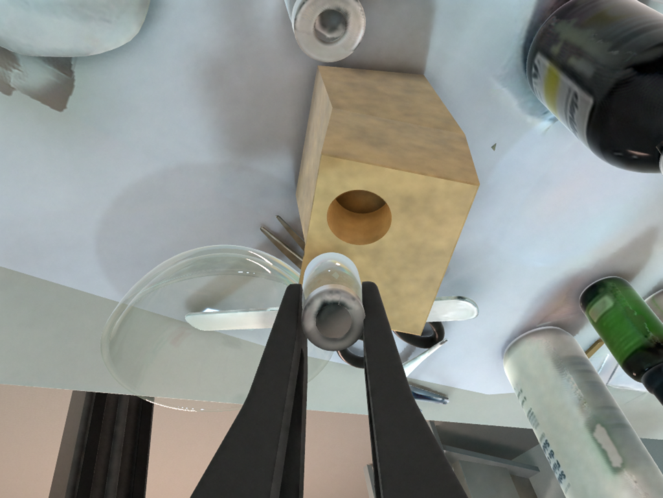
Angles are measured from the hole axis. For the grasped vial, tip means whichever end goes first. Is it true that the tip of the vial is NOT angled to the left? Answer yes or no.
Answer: no

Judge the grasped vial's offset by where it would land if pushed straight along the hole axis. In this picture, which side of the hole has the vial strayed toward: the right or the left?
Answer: It has strayed toward the left.

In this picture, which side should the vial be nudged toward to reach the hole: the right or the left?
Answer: It should be nudged toward the right.

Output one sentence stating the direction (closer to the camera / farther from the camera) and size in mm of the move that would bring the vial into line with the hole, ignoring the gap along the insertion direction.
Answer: Move it 2.7 mm closer to the camera.

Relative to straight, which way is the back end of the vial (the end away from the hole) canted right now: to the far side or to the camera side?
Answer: Camera side

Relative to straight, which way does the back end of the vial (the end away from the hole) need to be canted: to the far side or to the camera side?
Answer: Far side

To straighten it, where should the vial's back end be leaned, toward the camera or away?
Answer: It should be leaned away from the camera.
